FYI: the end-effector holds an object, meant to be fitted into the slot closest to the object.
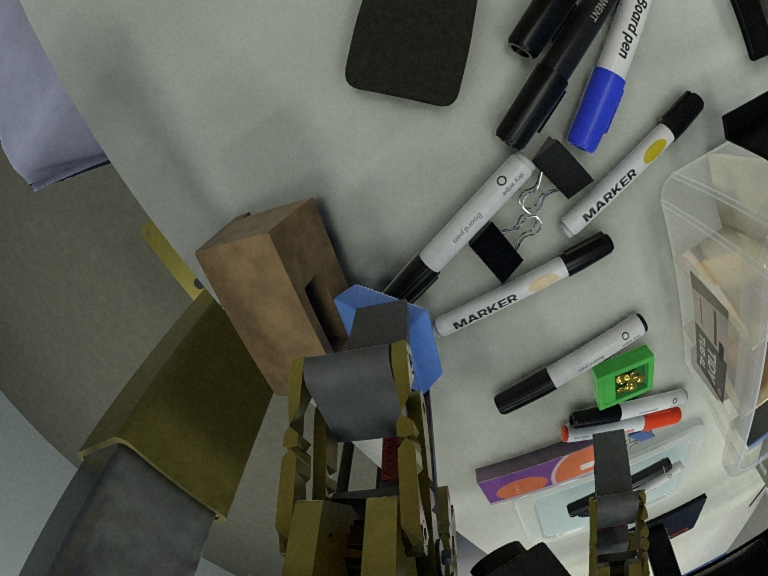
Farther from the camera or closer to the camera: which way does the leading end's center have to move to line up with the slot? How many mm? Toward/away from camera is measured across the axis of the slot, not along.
Closer, 18.0 mm
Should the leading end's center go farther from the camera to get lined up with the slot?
No
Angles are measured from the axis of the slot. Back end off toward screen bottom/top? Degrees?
Toward screen bottom, 20°
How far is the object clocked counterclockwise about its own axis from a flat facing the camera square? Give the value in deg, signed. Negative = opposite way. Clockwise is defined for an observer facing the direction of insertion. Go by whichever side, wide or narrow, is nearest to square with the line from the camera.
-35
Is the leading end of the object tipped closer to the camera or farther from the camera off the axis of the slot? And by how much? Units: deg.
Farther, 24°
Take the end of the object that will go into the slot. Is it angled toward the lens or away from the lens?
Away from the lens
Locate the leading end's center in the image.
(355, 321)
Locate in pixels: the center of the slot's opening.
(328, 314)
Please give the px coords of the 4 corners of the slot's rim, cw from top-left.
(319, 269), (348, 336), (336, 357), (303, 289)
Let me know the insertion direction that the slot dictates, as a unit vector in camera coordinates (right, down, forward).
[-0.91, 0.11, 0.40]
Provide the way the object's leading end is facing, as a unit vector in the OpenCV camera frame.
[-0.66, -0.23, 0.71]
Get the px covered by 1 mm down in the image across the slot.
1.9
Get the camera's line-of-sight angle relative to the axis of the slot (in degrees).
58°
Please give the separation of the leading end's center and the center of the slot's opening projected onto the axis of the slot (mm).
6.5 mm
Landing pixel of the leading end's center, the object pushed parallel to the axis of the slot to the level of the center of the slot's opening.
(345, 322)
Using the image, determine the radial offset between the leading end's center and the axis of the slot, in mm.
18.7 mm
